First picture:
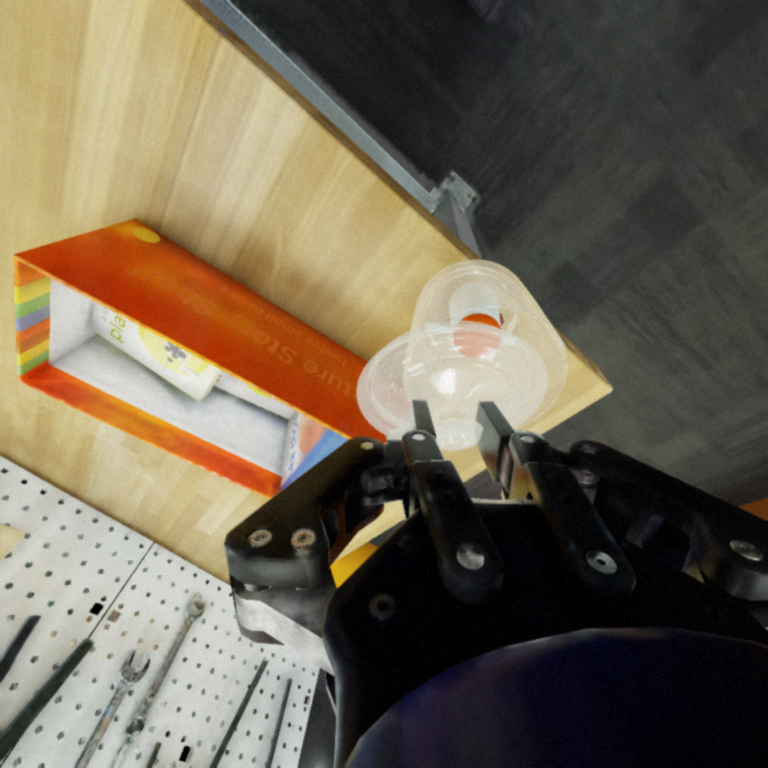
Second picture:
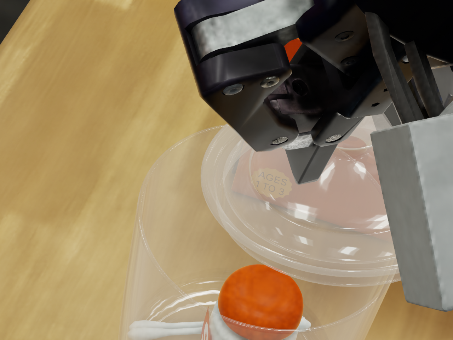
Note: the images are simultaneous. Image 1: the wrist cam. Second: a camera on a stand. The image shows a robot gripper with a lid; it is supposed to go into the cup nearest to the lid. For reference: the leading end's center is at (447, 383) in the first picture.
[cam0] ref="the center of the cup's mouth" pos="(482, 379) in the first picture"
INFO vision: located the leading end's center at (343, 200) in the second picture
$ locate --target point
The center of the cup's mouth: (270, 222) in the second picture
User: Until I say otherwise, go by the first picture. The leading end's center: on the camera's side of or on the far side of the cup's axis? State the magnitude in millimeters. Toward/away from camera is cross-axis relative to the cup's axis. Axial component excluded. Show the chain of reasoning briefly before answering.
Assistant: The first picture: leading end at (447, 383), cup at (482, 379)
The second picture: leading end at (343, 200), cup at (270, 222)
Let g be the gap along the axis, d the offset away from the first picture's camera, and s the offset to the right in the first picture
s ≈ -18.5 mm
In the first picture it looks -1.4 mm out along the axis: 0.59 g + 0.81 d + 0.06 s = -1.4
In the second picture it looks 20.8 mm across the axis (right is positive): -0.71 d - 0.7 s = 20.8
Solving: g = 14.7 mm, d = -11.1 mm
Answer: Camera's side, 11.1 mm
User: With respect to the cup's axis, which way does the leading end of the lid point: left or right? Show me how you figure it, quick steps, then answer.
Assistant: Leading end at (447, 383)
30 mm back along its center line: (453, 431)
If it were straight, that would be at (449, 421)
The difference has a component of 2.4 px right
At about 2.2 px/mm, that's 2.4 / 2.2 = 1.1 mm
Its back end leans asin(1.1 / 30) = 2° that way, so its leading end points left
Answer: Left
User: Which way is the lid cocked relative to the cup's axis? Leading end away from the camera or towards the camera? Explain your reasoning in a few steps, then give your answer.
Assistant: Leading end at (447, 383)
30 mm back along its center line: (453, 431)
If it were straight, that would be at (449, 421)
The difference has a component of 10.8 px away from the camera
At about 1.6 px/mm, that's 10.8 / 1.6 = 6.8 mm
Its back end leans asin(6.8 / 30) = 13° that way, so its leading end points towards the camera
Answer: Towards
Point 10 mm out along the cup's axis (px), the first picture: (484, 390)
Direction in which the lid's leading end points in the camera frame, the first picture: [0.03, -0.75, 0.66]
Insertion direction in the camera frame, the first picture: [0.12, -0.59, 0.80]
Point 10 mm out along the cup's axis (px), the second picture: (276, 203)
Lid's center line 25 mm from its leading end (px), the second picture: (348, 140)
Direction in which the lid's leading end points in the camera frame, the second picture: [-0.02, 0.78, 0.63]
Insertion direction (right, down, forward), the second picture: [-0.17, 0.65, 0.74]
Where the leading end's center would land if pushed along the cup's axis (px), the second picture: (333, 228)
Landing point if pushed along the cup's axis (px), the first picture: (446, 367)
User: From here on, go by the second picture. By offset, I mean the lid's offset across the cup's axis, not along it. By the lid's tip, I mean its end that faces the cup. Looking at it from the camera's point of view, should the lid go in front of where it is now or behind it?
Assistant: front
